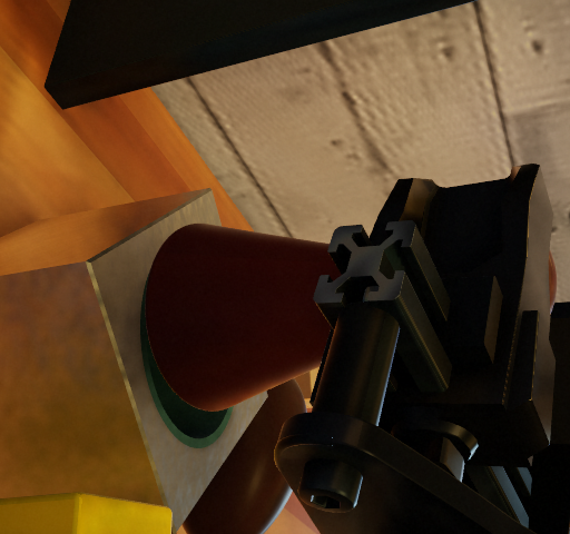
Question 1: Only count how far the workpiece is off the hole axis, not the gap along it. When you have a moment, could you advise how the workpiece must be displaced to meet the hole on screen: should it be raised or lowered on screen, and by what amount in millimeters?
Lowered, 5.6 mm
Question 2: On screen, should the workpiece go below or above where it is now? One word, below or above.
below
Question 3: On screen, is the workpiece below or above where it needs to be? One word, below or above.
above
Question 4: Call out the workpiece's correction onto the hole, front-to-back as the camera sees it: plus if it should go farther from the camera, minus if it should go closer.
+17.1 mm
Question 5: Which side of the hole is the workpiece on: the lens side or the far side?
the lens side
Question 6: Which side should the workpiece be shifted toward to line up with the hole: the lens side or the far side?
the far side
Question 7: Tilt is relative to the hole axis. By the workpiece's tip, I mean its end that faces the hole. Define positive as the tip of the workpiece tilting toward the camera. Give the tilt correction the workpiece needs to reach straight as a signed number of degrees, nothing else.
11
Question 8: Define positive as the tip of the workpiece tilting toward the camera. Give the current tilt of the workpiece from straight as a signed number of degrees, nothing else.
-11
